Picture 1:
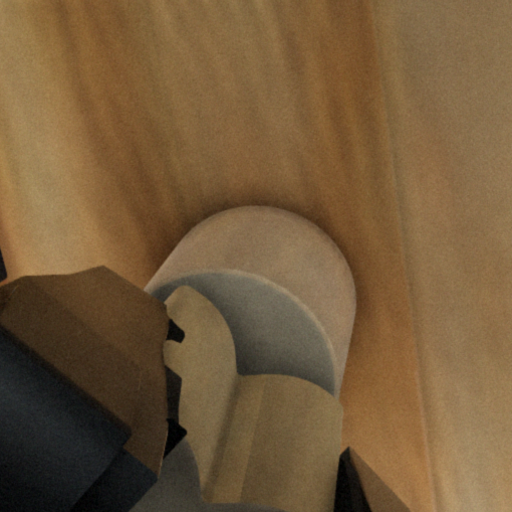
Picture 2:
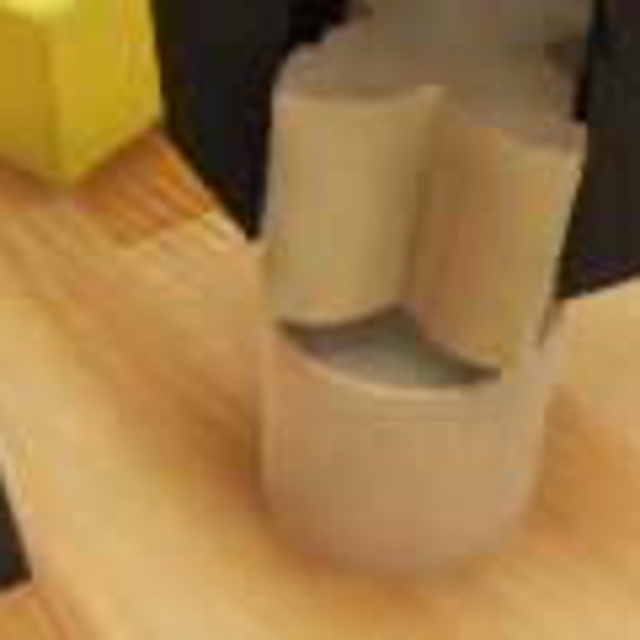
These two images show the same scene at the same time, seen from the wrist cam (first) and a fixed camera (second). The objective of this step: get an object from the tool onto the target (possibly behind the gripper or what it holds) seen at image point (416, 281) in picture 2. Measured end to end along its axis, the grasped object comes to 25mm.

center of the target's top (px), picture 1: (220, 380)

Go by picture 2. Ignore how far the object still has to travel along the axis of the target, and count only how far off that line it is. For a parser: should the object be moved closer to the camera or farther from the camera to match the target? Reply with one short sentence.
It should be moved farther from the camera.

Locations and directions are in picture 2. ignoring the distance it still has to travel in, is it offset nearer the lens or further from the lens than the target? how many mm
nearer the lens, 1.9 mm
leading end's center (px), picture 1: (202, 411)
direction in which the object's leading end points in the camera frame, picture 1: [0.23, -0.49, 0.84]
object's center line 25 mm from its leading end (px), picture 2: (455, 34)
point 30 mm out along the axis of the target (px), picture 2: (434, 20)
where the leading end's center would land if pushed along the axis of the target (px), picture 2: (413, 295)

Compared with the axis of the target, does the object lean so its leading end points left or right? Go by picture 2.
left

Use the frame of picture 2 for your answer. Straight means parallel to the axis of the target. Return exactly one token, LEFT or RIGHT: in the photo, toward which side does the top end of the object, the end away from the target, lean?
RIGHT
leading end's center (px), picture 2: (416, 250)

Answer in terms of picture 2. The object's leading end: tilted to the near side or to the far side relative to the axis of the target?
far side

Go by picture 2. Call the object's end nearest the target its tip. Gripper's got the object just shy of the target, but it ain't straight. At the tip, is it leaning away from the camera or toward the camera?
Away

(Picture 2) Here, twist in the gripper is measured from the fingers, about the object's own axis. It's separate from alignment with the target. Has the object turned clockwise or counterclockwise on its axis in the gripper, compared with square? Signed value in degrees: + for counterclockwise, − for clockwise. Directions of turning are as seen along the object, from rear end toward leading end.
+2
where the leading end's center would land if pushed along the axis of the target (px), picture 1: (211, 391)
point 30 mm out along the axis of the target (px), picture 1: (162, 507)

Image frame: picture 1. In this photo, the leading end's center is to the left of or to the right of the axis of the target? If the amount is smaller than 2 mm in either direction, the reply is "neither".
neither

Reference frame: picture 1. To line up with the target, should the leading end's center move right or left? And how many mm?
right, 0.4 mm
